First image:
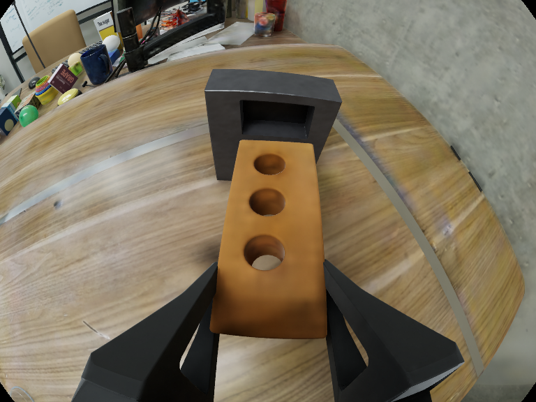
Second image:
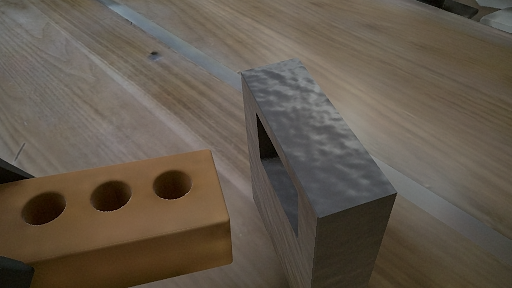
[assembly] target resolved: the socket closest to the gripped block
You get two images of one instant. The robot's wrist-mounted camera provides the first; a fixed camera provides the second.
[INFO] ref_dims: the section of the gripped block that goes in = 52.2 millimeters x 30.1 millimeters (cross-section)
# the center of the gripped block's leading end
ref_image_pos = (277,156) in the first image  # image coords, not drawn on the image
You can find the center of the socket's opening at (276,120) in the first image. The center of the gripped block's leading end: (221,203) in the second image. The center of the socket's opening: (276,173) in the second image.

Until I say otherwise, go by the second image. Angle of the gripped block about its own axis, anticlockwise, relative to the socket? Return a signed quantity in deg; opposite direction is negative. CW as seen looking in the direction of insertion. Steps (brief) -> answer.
Across its leading end, its midline runs from (212,168) to (232,244)
Matched to the socket, that would run from (212,165) to (232,247)
So it's rolled about 5° anticlockwise
Final answer: 5
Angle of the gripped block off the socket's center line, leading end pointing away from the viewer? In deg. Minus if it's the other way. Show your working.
If it were straight, the gripped block would be seen about 86° from end-on
It's seen about 85° from end-on
Its back end leans 86 - 85 = 1° toward the viewer, so its leading end points away from the viewer
Final answer: 1
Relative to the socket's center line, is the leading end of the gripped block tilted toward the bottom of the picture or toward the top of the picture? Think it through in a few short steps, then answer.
Leading end at (221,203)
50 mm back along its center line: (117,223)
If it were straight, that would be at (120,234)
The difference has a component of 11.2 px toward the top of the picture
At about 2.12 px/mm, that's 11.2 / 2.12 = 5.3 mm
Its back end leans asin(5.3 / 50) = 6° that way, so its leading end points toward the bottom of the picture
Final answer: down
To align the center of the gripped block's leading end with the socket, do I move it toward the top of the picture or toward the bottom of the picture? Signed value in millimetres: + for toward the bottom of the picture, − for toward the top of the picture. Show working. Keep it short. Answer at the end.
Leading end at (221,203), socket at (276,173)
Gap along the axis ≈ 29.5 mm
Pushed straight in, it lands at (277,186)
Its miss has a component of 11.9 px toward the bottom of the picture
Scale that way ≈ 1.99 px/mm
Offset = 11.9 / 1.99 = 6.0 mm
Final answer: -6.0
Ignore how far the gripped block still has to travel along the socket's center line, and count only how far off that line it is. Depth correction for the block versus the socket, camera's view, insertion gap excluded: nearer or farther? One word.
nearer
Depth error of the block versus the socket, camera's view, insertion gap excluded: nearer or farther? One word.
farther
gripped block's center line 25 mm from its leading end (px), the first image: (275,183)
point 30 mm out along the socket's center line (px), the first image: (277,148)
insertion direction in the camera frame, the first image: [0.00, -0.87, 0.49]
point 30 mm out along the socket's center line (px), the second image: (218,191)
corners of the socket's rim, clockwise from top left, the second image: (255,111), (299,196), (298,240), (259,157)
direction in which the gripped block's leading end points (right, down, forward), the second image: [0.97, -0.16, 0.20]
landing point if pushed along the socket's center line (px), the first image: (276,128)
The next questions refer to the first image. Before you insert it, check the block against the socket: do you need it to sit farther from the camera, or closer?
Closer
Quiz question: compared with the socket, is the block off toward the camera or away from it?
Away from it
